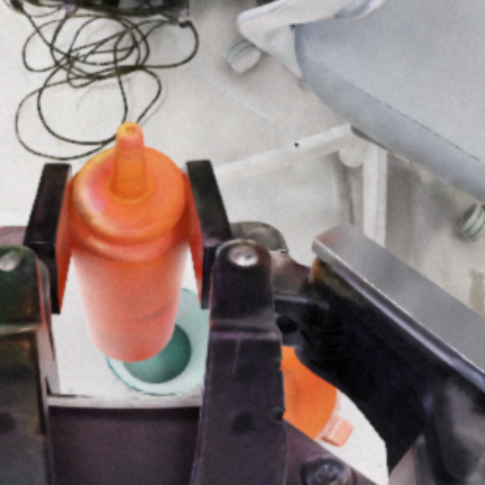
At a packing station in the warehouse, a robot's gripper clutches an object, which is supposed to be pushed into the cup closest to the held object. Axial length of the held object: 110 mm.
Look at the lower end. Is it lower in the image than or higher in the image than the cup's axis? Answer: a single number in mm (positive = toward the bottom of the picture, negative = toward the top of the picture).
-6.7

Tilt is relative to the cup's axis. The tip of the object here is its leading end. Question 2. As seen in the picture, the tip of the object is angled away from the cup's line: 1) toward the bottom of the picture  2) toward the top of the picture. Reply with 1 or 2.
1

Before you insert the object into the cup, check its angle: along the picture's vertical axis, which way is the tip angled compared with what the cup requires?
Down
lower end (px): (130, 322)
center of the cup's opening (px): (163, 339)
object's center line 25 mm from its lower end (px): (131, 301)
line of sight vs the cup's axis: 7 degrees

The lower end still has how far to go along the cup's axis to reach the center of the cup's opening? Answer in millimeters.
Unclear when looking along the axis: about 0 to 8 mm. A side view would help.
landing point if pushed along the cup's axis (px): (130, 323)
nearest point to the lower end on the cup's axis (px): (164, 338)
